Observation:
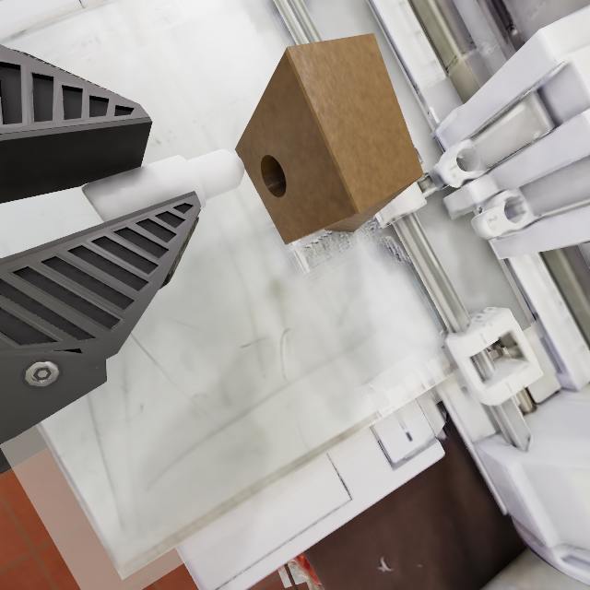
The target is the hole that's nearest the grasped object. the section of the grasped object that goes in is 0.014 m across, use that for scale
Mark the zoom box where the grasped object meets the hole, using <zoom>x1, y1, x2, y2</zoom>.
<zoom>80, 10, 350, 280</zoom>
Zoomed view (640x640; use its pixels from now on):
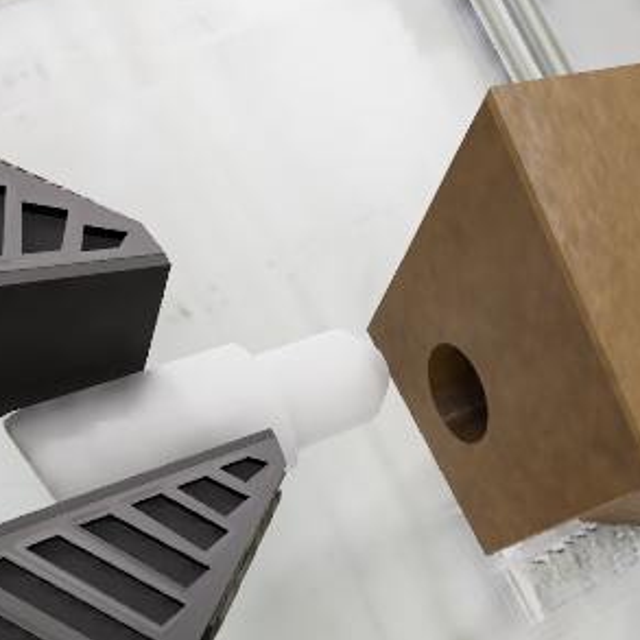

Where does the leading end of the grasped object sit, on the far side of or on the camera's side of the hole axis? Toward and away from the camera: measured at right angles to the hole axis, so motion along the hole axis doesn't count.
Far side

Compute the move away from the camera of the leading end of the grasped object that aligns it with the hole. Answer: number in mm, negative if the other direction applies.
-7

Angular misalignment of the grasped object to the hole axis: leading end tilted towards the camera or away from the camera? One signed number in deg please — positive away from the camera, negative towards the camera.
+1

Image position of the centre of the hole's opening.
[457, 395]

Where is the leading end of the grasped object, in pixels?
[379, 367]

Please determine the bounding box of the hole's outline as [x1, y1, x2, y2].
[427, 343, 488, 444]

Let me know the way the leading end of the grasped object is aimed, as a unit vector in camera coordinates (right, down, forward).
[0.73, -0.53, 0.43]

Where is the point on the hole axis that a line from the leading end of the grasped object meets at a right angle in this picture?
[417, 412]

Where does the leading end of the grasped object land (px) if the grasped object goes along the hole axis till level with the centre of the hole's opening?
[419, 352]

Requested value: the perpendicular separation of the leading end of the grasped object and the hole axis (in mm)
11
